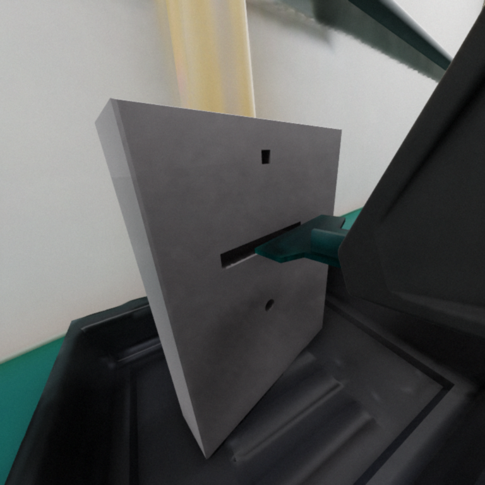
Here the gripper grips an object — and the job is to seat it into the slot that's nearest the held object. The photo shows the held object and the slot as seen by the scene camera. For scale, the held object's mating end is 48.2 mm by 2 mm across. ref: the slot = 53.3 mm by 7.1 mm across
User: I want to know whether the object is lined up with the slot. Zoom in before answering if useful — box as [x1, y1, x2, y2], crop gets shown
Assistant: [150, 140, 380, 370]
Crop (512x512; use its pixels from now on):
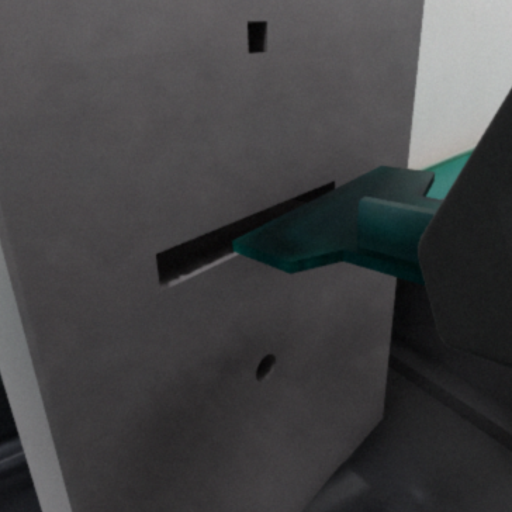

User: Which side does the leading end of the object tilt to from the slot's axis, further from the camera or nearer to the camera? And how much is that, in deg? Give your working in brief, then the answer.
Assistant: If it were straight, the object would be seen about 58° from end-on
It's seen about 59° from end-on
Its tail end leans 59 - 58 = 1° further from the camera, so its leading end points nearer to the camera
So: 1° nearer

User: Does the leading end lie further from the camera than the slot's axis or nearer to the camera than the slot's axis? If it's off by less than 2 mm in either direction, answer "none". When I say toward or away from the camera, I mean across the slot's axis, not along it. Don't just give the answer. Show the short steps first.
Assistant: Leading end at [315, 201], slot at [262, 226]
Gap along the axis ≈ 8.5 mm
Pushed straight in, it lands at [281, 193]
Its miss has a component of 9.9 px further from the camera
Scale that way ≈ 2.95 px/mm
Offset = 9.9 / 2.95 = 3.4 mm
So: Further

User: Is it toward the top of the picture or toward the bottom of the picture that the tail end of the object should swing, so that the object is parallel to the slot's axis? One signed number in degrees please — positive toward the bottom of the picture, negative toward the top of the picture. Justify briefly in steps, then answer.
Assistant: Leading end at [315, 201]
20 mm back along its center line: [420, 225]
If it were straight, that would be at [420, 223]
The difference has a component of 1.5 px toward the bottom of the picture
At about 6.17 px/mm, that's 1.5 / 6.17 = 0.2 mm
Its tail end leans asin(0.2 / 20) = 1° that way, so its leading end points toward the top of the picture
So: -1
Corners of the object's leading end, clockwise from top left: [232, 240], [375, 164], [375, 173], [233, 251]
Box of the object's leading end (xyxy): [232, 164, 375, 251]
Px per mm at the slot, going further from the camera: 3.0
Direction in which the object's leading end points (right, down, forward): [-0.68, -0.24, 0.69]
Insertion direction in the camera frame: [-0.67, -0.22, 0.71]
